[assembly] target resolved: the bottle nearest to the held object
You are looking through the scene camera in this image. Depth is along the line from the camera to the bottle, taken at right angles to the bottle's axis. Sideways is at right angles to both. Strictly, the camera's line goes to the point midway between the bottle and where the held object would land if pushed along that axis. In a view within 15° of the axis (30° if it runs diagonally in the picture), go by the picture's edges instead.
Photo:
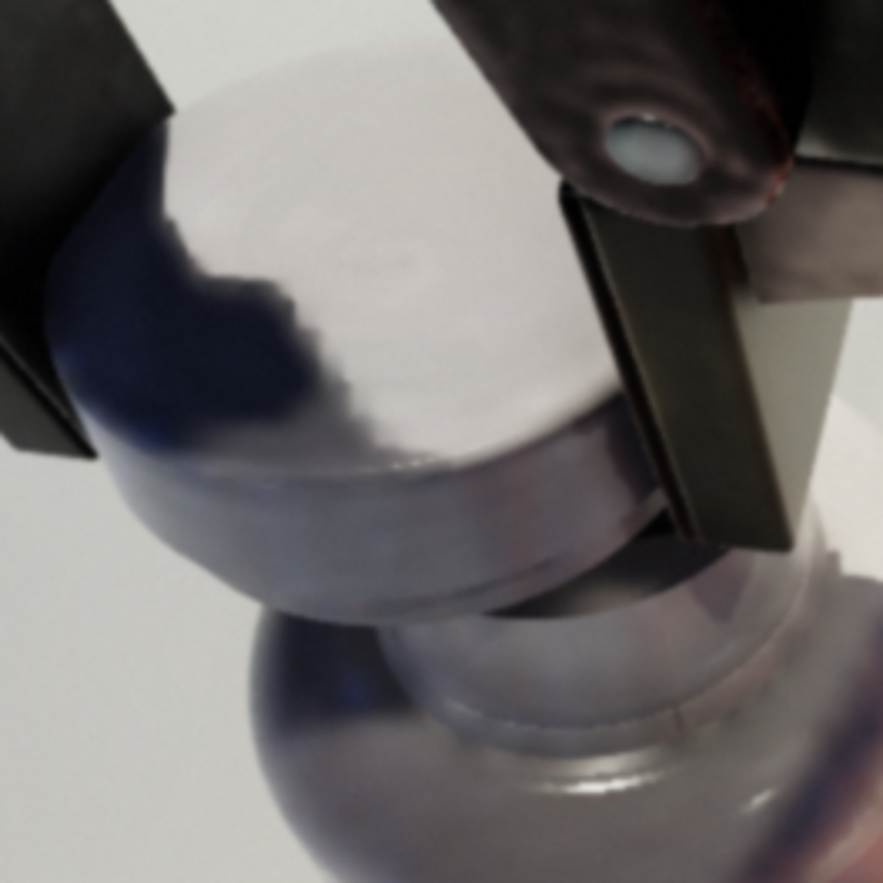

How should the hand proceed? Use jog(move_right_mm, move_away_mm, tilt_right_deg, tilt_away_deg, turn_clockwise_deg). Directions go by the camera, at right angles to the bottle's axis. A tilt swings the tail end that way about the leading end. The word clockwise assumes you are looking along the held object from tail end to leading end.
jog(7.8, -0.2, -1, 0, 0)

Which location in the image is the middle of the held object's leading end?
[440, 402]

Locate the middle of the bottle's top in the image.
[571, 432]

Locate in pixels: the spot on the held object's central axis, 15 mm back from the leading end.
[393, 238]

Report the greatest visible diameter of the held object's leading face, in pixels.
571 px

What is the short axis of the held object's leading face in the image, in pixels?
392 px

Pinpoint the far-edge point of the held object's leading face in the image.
[397, 229]

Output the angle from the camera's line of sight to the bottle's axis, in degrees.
42 degrees

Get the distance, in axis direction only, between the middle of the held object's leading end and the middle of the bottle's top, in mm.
6 mm

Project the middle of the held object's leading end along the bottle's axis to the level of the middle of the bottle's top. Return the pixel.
[458, 461]

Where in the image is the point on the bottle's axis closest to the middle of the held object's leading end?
[557, 374]
